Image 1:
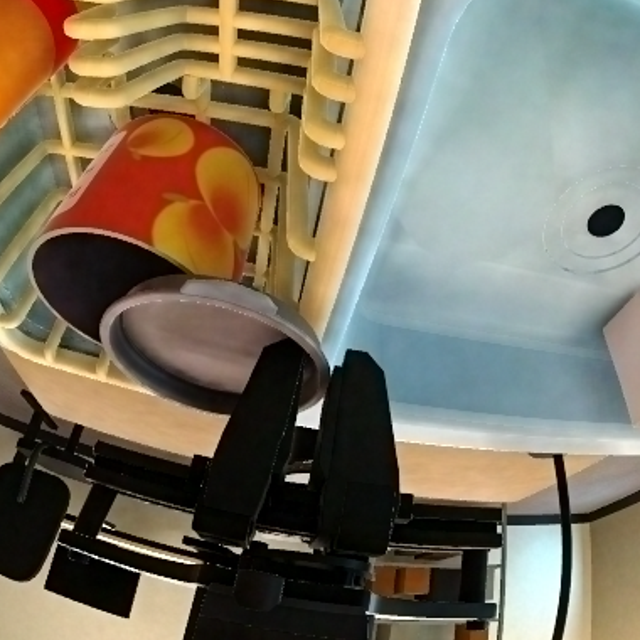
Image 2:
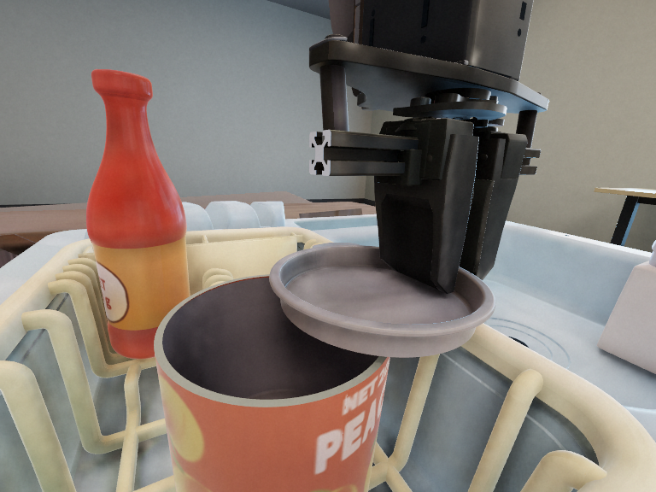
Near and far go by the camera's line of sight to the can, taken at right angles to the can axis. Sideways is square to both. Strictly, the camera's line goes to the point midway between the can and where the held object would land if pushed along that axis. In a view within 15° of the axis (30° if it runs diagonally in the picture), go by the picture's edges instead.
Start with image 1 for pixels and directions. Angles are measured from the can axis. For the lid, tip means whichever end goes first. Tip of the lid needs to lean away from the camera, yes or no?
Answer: No

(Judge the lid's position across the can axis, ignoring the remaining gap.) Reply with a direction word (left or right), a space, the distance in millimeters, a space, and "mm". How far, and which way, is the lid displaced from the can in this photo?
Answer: right 29 mm
